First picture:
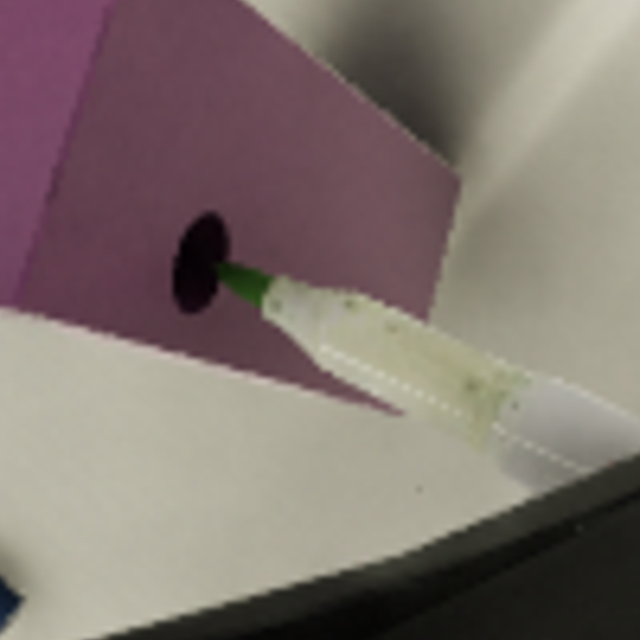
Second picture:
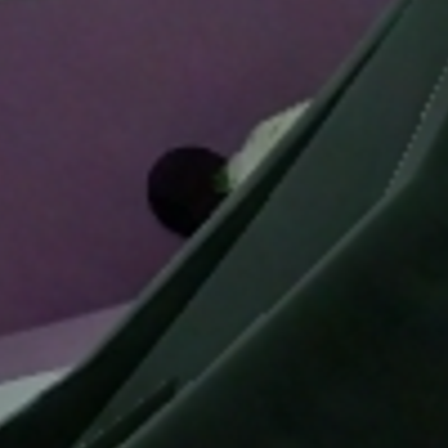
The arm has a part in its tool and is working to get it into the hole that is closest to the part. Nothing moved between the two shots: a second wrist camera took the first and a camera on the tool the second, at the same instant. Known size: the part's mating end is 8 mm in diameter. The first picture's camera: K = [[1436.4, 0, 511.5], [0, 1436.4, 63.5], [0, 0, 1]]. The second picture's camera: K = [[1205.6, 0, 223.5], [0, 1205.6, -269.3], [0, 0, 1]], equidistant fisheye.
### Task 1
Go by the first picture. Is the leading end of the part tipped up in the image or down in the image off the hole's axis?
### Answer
up

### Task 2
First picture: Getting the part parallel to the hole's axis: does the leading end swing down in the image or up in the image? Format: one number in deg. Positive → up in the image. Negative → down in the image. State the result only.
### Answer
-13

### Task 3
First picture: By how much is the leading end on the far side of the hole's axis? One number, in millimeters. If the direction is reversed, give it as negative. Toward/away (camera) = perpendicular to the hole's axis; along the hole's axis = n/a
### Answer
2.4

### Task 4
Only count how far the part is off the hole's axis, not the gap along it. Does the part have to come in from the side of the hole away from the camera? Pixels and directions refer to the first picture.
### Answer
Yes
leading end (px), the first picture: [217, 267]
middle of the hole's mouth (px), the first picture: [201, 263]
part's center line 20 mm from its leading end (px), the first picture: [380, 350]
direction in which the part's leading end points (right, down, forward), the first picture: [-0.87, -0.36, 0.35]
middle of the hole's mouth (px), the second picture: [196, 192]
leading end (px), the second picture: [218, 183]
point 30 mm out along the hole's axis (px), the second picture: [297, 67]
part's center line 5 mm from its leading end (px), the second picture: [238, 176]
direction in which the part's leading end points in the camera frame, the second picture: [-0.39, 0.46, 0.80]
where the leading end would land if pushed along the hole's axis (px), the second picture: [217, 185]
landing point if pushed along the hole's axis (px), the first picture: [212, 266]
